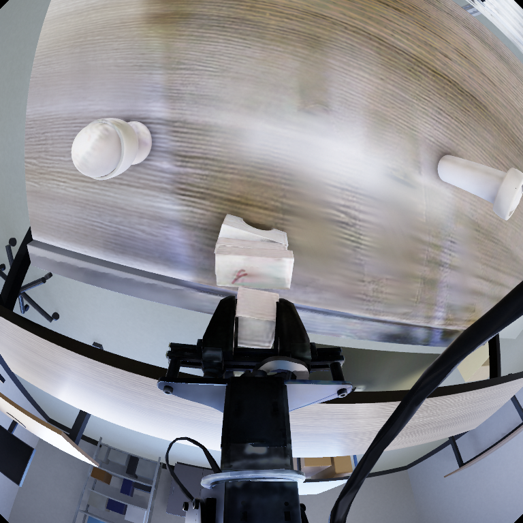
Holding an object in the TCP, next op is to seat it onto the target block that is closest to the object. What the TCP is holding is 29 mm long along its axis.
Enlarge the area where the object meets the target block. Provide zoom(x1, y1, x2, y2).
zoom(180, 230, 330, 380)
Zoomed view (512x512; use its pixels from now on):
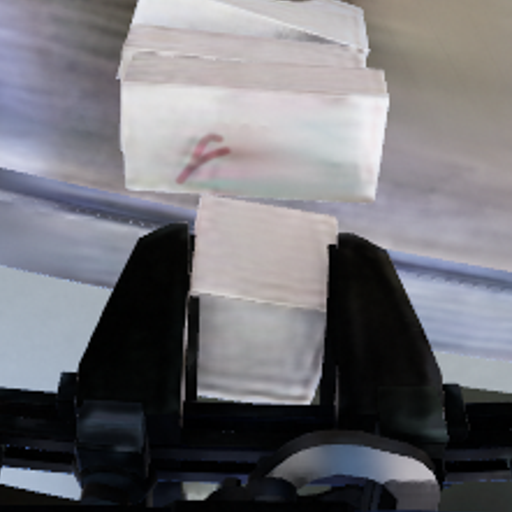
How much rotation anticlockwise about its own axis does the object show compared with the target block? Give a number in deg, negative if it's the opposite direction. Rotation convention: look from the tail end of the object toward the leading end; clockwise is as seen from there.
-9
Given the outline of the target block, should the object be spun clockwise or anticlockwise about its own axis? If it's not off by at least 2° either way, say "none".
anticlockwise
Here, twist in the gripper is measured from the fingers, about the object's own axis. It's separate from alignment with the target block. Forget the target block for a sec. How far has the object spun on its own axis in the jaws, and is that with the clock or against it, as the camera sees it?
9 degrees with the clock
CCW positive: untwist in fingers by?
+9°
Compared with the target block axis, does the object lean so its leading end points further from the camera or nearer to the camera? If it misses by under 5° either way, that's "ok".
ok
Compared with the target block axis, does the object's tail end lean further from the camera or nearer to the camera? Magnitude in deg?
1° further
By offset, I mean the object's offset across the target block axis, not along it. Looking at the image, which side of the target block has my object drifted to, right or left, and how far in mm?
Right, 3 mm
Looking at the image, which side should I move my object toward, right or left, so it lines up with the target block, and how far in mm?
Left, 3 mm
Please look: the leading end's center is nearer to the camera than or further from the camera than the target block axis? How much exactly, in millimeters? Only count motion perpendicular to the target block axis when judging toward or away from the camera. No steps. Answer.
13 mm further
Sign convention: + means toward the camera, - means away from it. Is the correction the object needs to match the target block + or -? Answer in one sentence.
The correction is +.
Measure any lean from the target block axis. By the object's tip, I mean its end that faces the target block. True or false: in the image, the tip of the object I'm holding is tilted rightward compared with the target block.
False
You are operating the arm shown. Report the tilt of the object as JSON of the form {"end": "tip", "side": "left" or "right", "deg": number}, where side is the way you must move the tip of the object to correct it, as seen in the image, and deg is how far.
{"end": "tip", "side": "right", "deg": 2}
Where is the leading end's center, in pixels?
[255, 255]
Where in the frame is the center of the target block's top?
[251, 146]
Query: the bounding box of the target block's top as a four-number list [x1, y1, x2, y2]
[119, 82, 390, 206]
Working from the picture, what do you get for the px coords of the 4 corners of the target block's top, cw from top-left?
[119, 82], [390, 98], [374, 206], [124, 191]
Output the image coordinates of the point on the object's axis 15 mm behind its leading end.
[254, 303]
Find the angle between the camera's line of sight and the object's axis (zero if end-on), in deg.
40
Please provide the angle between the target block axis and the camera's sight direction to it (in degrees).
32
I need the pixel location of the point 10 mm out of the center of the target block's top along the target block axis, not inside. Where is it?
[249, 171]
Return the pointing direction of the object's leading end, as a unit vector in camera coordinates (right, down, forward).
[-0.01, -0.51, 0.86]
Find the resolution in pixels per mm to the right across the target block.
4.4
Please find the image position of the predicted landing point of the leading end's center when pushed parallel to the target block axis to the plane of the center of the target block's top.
[259, 194]
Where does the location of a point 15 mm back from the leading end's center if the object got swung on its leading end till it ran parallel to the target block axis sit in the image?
[252, 302]
